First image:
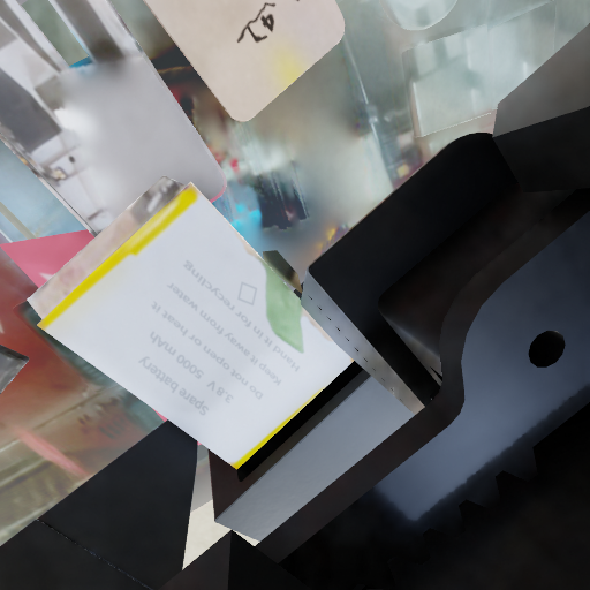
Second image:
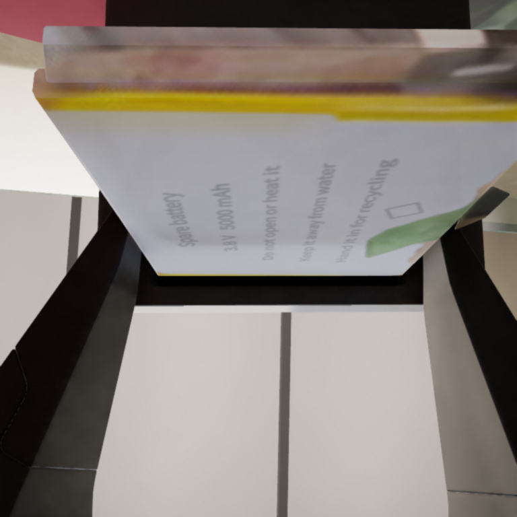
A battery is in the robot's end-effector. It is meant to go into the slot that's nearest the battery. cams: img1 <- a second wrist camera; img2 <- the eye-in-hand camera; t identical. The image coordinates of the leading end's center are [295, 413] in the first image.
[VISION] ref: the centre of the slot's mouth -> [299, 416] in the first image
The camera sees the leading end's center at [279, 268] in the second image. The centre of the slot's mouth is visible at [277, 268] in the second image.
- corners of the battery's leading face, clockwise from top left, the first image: [238, 460], [350, 358], [355, 363], [238, 469]
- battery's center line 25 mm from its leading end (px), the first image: [250, 373]
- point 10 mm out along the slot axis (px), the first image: [283, 404]
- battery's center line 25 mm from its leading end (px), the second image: [283, 237]
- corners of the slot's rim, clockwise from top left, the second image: [150, 252], [406, 251], [407, 285], [149, 286]
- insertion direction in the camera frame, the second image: [0.01, 0.14, 0.99]
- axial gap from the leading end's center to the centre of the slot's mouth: 3.0 mm
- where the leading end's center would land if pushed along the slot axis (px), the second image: [279, 270]
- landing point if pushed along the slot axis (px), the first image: [300, 417]

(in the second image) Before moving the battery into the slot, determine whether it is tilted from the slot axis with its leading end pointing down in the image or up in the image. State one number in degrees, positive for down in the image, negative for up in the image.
7.6

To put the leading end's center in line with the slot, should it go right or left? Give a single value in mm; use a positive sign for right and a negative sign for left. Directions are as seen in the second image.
-0.4

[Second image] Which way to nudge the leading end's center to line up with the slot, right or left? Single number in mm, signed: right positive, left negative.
-0.4

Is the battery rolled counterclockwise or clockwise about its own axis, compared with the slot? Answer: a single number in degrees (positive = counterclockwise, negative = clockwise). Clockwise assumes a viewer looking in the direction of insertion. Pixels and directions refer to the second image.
-0.3

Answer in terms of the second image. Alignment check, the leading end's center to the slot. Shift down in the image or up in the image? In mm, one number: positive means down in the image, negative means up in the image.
-0.4

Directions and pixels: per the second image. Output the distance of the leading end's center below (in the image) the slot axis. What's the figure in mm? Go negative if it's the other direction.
0.4

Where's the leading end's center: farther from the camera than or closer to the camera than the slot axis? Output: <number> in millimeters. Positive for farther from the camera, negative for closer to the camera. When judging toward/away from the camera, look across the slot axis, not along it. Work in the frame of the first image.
-0.5
